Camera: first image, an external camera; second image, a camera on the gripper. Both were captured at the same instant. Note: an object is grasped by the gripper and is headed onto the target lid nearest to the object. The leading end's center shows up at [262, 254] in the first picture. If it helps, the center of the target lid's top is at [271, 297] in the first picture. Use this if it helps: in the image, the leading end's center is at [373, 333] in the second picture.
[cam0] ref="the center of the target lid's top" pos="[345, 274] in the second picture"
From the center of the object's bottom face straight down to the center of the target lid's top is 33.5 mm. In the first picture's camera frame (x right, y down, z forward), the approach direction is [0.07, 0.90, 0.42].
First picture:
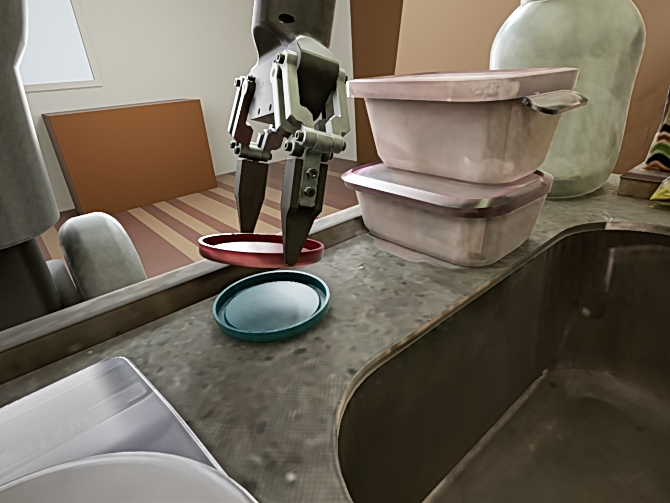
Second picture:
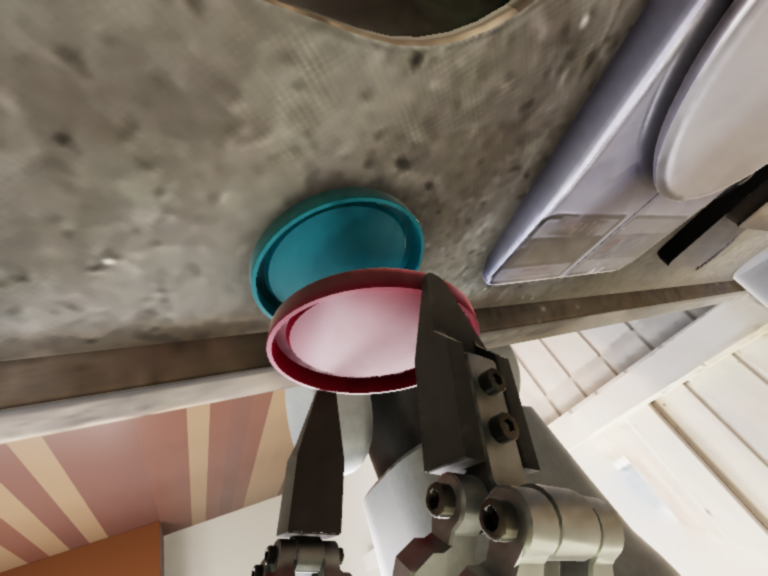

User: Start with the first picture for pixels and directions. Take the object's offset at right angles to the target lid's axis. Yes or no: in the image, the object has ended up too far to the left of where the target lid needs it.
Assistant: Yes

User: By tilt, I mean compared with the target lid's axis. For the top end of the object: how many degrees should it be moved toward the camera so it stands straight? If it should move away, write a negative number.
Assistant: +13.7°

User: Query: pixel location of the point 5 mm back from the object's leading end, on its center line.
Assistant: [262, 247]

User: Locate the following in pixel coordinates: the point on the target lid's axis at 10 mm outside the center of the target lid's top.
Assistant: [269, 285]

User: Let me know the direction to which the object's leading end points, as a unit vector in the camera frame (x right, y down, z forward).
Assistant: [-0.07, 0.98, 0.16]

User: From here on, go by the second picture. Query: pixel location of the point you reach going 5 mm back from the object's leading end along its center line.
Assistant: [374, 344]

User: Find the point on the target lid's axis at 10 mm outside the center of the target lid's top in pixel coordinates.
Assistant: [352, 289]

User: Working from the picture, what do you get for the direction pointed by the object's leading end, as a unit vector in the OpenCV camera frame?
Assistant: [-0.09, -0.78, 0.62]

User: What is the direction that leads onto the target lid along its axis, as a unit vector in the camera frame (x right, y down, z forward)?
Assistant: [-0.39, -0.71, 0.58]

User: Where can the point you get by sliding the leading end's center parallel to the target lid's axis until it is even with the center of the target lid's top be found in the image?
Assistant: [346, 275]

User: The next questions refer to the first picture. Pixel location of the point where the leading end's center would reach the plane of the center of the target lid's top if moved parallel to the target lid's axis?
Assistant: [269, 297]

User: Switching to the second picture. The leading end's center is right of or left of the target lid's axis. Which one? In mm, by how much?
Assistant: 0.4 mm right

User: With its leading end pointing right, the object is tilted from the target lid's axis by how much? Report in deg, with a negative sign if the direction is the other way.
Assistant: 17.3

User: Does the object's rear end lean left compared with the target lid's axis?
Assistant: yes
